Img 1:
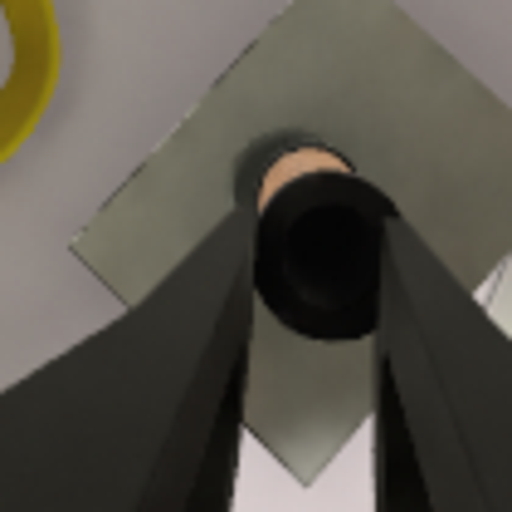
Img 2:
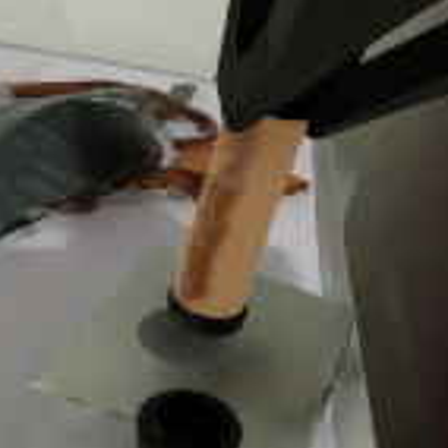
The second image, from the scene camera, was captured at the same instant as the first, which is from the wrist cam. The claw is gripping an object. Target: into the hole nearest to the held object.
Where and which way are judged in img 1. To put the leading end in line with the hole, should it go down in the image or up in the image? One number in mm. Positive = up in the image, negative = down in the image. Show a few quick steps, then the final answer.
Leading end at (308, 197), hole at (288, 196)
Gap along the axis ≈ 4.7 mm
Pushed straight in, it lands at (308, 194)
Its miss has a component of 2.6 px up in the image
Scale that way ≈ 5.92 px/mm
Offset = 2.6 / 5.92 = 0.4 mm
=> -0.4

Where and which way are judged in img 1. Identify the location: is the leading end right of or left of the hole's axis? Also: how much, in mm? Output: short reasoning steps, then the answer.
Leading end at (308, 197), hole at (288, 196)
Gap along the axis ≈ 4.7 mm
Pushed straight in, it lands at (308, 194)
Its miss has a component of 20.4 px right
Scale that way ≈ 5.69 px/mm
Offset = 20.4 / 5.69 = 3.6 mm
=> 3.6 mm right

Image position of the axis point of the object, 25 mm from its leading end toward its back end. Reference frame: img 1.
(312, 213)

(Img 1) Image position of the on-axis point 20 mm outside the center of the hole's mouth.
(284, 211)

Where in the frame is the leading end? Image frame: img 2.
(204, 316)

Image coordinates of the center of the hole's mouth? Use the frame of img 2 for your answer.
(187, 336)

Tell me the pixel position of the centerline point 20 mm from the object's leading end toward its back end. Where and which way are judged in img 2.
(224, 237)

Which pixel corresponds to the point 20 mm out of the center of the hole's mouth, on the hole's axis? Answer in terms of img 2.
(203, 259)

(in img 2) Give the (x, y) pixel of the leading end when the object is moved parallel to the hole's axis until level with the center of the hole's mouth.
(200, 333)

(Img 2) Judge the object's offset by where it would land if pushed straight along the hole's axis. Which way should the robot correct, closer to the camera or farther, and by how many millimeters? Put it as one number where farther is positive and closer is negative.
-2.1 mm

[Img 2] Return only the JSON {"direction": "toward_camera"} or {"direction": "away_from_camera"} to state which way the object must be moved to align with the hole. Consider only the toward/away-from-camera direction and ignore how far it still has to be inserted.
{"direction": "toward_camera"}
